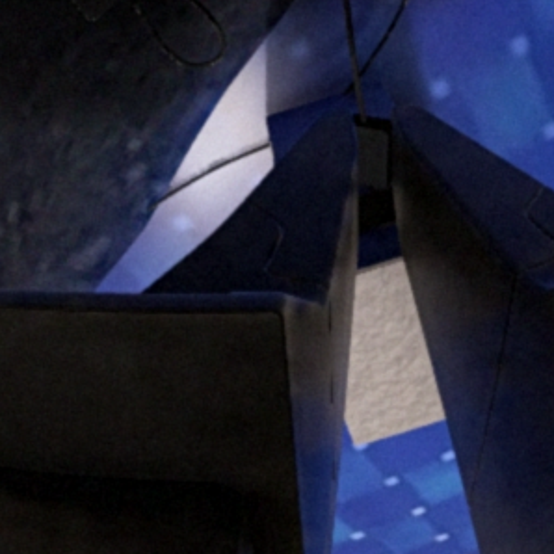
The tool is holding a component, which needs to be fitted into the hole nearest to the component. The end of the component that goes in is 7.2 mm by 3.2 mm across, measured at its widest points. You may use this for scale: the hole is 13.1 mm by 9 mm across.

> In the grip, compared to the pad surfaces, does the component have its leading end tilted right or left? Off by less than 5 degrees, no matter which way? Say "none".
none

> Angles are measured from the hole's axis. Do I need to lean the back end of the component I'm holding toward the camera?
No.

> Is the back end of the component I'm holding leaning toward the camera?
Yes.

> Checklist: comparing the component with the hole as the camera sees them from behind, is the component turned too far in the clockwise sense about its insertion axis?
Yes

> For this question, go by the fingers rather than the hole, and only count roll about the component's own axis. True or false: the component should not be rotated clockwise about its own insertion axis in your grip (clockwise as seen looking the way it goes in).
True

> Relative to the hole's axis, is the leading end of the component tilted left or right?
left

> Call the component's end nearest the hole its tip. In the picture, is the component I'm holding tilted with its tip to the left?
Yes
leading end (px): (369, 183)
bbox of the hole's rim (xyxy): [333, 183, 419, 233]
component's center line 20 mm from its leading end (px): (369, 66)
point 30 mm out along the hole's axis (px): (327, 34)
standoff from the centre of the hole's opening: 5 mm
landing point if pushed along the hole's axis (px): (375, 207)
